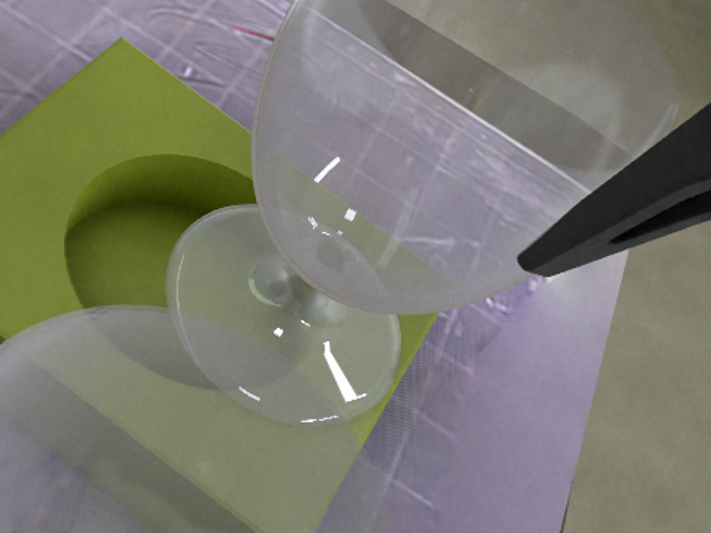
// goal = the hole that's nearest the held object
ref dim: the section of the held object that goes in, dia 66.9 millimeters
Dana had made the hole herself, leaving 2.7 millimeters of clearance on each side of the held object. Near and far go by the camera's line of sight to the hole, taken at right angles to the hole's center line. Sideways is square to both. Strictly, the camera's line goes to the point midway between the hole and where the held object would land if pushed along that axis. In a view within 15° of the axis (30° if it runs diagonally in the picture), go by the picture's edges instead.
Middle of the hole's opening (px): (201, 264)
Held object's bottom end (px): (286, 310)
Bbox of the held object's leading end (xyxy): [164, 206, 399, 427]
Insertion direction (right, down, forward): [-0.36, 0.55, 0.75]
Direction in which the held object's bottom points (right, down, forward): [-0.37, 0.56, 0.74]

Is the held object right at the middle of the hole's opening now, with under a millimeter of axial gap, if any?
Yes
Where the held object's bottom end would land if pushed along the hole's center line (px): (285, 310)
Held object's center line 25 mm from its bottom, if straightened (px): (327, 257)

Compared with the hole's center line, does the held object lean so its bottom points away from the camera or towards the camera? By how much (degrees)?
0.6 degrees towards

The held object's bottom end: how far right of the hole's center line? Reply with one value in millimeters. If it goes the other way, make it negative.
25

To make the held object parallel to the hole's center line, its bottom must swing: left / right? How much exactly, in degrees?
0.2 degrees right
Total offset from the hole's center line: 25 mm
